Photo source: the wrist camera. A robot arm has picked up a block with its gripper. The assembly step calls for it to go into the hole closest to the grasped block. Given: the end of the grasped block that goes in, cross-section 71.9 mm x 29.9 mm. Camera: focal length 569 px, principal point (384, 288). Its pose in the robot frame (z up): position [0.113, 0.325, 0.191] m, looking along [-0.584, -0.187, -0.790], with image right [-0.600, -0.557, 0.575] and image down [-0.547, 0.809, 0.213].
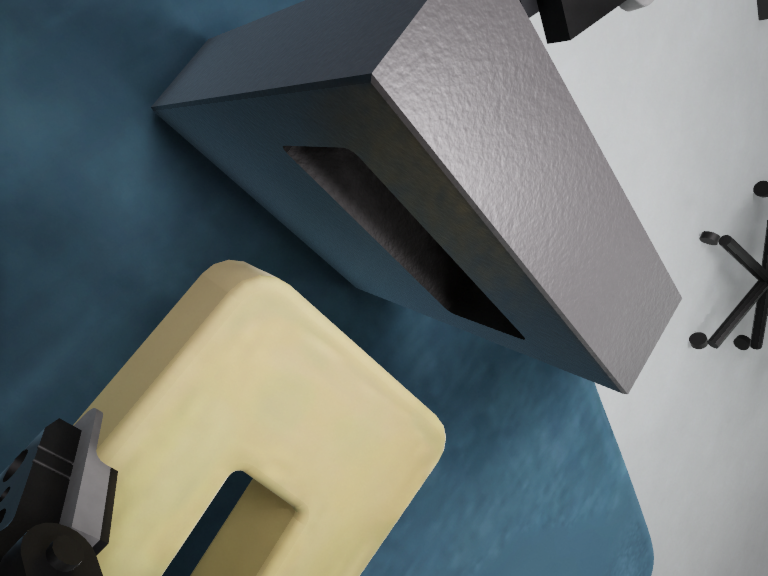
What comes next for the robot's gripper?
Swing the block's rear end 4° right, pivoting on its leading end. Turn it 7° clockwise, as seen from its rear end. Move the block 10.4 mm closer to the camera. Then slide it straight in.

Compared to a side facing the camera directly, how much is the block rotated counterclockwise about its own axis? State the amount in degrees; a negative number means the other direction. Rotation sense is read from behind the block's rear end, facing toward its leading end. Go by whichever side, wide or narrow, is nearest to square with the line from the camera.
-30

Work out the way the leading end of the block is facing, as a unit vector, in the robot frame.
[-0.06, -1.00, 0.04]

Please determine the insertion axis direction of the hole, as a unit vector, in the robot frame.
[0.00, -1.00, 0.00]

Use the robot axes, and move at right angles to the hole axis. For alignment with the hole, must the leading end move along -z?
no

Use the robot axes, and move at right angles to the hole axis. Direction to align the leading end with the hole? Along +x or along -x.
+x
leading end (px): (347, 342)
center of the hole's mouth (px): (411, 250)
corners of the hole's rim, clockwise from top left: (279, 145), (350, 147), (528, 341), (449, 312)
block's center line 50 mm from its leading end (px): (213, 509)
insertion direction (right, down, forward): [0.56, -0.81, 0.19]
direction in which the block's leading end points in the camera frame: [0.61, -0.76, 0.20]

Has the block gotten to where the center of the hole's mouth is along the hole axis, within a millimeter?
no
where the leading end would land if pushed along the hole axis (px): (405, 258)
